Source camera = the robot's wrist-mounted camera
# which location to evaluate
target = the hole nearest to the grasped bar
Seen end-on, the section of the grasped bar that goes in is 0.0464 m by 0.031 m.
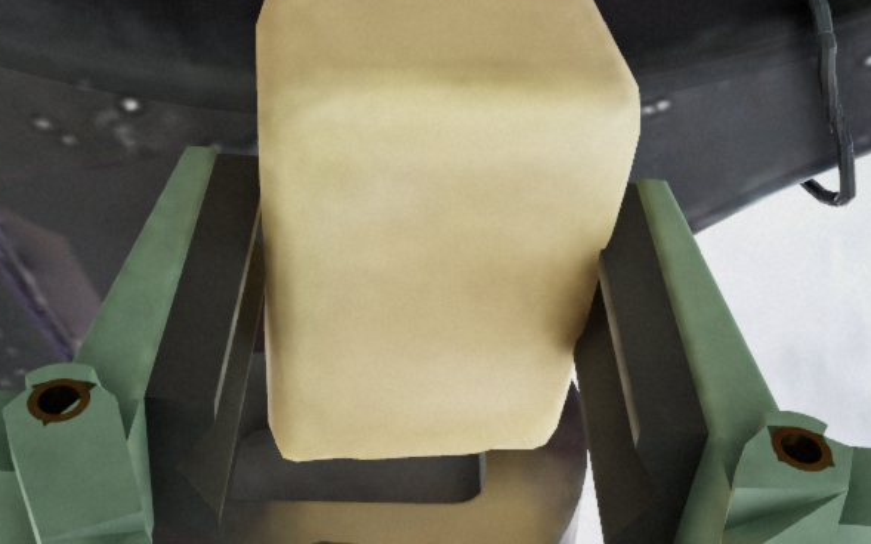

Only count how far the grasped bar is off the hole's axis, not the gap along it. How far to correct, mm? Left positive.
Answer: 10.0 mm
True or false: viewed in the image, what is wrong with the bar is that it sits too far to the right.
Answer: True
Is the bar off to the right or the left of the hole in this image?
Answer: The right
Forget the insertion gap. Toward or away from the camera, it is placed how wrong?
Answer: Too much toward the camera
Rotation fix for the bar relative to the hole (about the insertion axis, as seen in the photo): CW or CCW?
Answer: CW
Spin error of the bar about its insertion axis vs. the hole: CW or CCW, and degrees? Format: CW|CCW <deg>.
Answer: CCW 8.8
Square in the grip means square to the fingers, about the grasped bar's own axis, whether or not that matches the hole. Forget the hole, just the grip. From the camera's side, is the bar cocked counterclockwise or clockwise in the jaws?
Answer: counterclockwise
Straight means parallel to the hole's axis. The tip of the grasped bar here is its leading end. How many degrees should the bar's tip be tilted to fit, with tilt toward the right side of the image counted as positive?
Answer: 5.5°
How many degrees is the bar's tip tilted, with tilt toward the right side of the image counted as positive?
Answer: -5.5°
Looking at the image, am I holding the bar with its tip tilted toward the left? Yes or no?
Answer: Yes
